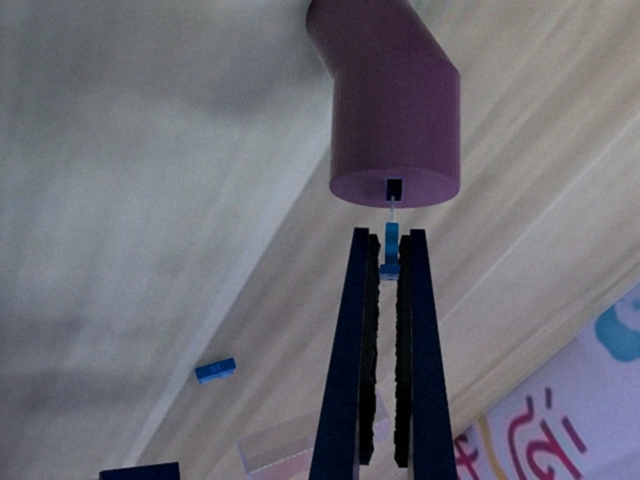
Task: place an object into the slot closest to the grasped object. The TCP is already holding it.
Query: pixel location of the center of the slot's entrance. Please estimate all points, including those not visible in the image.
[393, 190]

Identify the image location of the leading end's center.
[392, 201]

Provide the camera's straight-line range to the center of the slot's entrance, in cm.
18.4 cm

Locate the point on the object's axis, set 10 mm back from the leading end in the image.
[391, 241]

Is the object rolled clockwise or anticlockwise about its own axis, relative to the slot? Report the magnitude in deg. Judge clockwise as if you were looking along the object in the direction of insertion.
1° clockwise

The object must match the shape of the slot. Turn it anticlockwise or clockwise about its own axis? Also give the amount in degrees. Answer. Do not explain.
1° anticlockwise

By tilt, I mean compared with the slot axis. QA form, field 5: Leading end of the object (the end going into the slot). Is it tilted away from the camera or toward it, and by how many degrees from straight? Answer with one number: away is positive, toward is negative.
-5°

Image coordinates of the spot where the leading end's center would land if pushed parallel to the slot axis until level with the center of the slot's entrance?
[392, 184]

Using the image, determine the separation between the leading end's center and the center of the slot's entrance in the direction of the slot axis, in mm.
4.4

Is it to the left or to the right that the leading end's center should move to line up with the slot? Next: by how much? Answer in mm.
0.3 mm right

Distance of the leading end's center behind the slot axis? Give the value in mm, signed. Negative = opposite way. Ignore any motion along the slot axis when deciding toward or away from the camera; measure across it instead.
-4.5

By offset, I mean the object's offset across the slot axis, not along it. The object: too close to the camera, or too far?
Too close

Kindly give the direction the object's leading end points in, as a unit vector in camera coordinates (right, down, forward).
[0.04, -0.99, 0.14]
